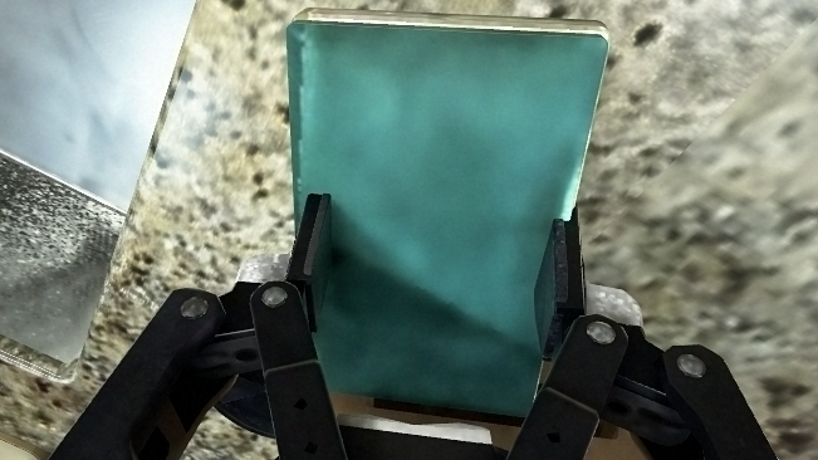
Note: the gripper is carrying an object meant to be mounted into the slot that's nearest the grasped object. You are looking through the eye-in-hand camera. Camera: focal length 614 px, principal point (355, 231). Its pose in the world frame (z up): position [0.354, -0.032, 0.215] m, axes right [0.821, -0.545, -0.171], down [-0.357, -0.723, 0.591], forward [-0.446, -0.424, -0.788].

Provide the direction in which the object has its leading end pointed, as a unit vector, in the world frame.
[-0.54, -0.84, 0.12]
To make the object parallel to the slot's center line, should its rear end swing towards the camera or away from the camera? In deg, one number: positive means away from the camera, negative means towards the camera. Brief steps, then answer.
If it were straight, the object would be seen about 39° from end-on
It's seen about 46° from end-on
Its rear end leans 46 - 39 = 7° away from the camera, so its leading end points towards the camera
Final answer: -7
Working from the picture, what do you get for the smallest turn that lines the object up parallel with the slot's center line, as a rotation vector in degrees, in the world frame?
[6, -4, 0]
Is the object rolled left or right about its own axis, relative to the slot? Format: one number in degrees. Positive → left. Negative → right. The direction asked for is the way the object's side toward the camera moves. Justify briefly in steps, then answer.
Across its leading end, its midline runs from (307, 376) to (531, 404)
Matched to the slot, that would run from (307, 375) to (531, 405)
So it's rolled about 0°
Final answer: 0
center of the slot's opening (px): (490, 399)
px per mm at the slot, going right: 3.1
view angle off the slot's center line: 39°
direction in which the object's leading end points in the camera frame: [-0.01, 0.87, 0.50]
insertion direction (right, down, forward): [0.02, 0.80, 0.60]
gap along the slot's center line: 3.0 mm
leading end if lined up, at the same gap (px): (491, 393)
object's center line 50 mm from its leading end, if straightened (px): (423, 275)
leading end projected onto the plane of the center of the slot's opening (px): (415, 395)
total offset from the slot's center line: 24.6 mm
